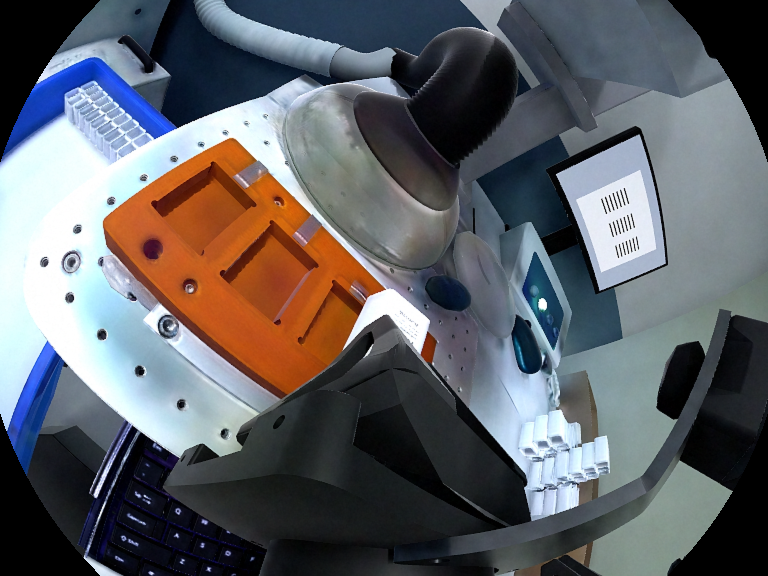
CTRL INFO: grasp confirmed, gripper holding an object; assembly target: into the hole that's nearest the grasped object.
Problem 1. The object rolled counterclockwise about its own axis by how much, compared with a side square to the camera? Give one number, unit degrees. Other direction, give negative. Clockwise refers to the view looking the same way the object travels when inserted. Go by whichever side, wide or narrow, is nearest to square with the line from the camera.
-35

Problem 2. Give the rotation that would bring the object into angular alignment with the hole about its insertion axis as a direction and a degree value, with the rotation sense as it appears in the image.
clockwise 4 deg

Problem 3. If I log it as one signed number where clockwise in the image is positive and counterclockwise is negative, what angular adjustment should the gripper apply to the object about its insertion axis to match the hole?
4°

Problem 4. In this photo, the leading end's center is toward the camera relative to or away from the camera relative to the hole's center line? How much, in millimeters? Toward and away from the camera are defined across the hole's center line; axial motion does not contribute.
away, 8.3 mm

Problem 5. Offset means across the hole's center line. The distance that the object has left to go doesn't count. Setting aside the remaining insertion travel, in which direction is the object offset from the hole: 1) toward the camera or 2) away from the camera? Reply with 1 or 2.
2

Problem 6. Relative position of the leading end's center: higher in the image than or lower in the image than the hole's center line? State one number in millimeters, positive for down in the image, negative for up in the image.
+14.6

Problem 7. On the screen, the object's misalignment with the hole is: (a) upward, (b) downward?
(b) downward

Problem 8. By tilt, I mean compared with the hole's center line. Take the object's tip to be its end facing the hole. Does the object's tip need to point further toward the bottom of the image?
Yes

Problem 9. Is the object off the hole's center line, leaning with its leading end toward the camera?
no

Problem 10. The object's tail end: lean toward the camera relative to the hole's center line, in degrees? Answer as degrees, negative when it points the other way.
+9
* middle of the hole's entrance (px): [341, 328]
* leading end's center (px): [372, 346]
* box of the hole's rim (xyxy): [296, 278, 376, 382]
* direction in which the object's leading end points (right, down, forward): [-0.62, 0.23, 0.75]
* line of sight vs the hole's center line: 40°
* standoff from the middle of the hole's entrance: 11.3 mm
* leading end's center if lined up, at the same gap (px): [353, 323]
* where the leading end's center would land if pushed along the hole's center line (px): [359, 349]
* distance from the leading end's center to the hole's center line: 16.8 mm
